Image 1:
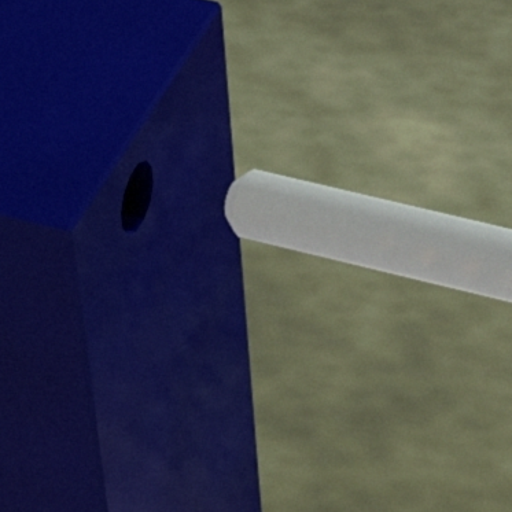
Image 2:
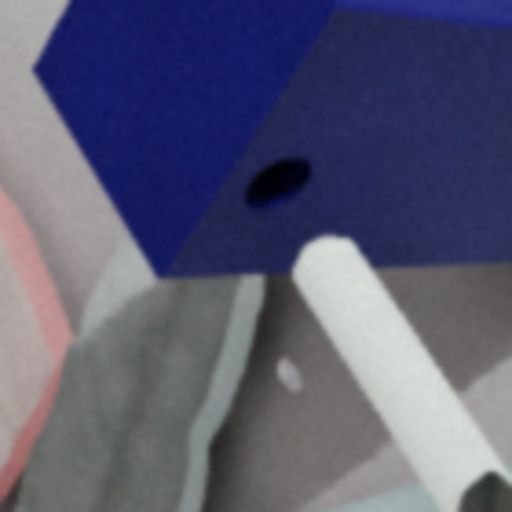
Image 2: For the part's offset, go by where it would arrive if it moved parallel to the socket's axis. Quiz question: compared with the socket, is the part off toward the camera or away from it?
Toward it
